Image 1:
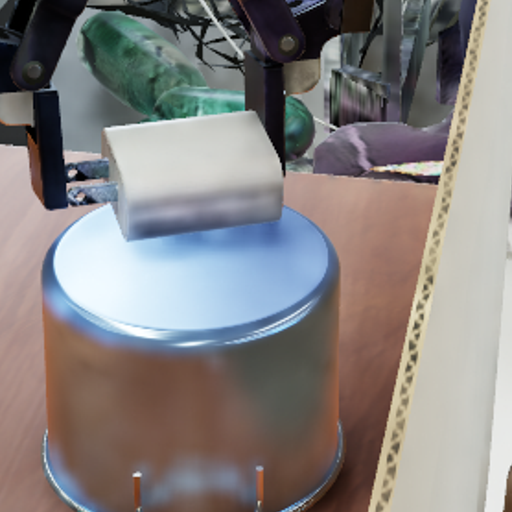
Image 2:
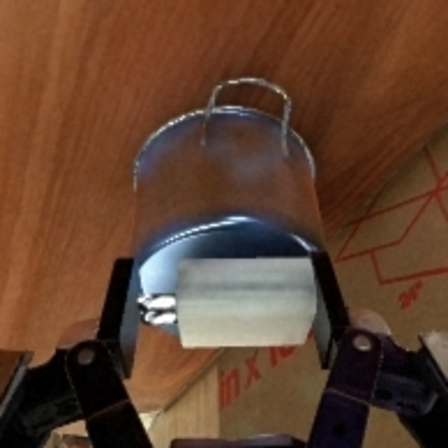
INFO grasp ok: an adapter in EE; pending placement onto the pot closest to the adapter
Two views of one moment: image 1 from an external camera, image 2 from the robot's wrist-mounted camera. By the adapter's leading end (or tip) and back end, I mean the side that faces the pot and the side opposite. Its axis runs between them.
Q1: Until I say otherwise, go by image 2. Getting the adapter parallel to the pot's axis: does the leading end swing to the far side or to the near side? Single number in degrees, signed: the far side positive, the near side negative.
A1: 6
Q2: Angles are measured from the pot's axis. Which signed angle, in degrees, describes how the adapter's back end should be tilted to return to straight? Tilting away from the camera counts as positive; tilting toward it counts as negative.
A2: -6°
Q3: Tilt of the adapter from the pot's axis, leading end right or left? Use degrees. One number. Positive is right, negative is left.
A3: 1
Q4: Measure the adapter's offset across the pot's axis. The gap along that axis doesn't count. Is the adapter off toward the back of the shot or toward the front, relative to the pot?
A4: Toward the front
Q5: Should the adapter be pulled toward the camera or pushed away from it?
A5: pushed
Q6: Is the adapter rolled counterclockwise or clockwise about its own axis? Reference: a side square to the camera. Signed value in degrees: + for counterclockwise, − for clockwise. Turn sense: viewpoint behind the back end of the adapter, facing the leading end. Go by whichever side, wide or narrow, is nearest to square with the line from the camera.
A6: -4
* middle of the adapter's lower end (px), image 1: (190, 206)
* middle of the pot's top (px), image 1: (193, 253)
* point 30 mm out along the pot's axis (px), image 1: (192, 163)
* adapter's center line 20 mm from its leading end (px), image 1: (191, 151)
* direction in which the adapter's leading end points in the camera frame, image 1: [-0.04, 0.81, 0.58]
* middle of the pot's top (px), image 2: (231, 294)
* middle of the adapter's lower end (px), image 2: (242, 277)
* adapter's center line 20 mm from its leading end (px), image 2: (245, 324)
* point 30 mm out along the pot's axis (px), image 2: (234, 358)
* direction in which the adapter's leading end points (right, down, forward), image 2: [-0.04, -0.83, 0.55]
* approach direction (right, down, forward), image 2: [-0.06, -0.76, 0.64]
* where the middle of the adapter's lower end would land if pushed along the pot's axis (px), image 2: (242, 266)
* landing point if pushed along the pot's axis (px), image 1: (191, 222)
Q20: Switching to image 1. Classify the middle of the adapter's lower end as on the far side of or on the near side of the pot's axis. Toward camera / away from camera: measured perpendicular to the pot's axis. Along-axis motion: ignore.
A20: far side
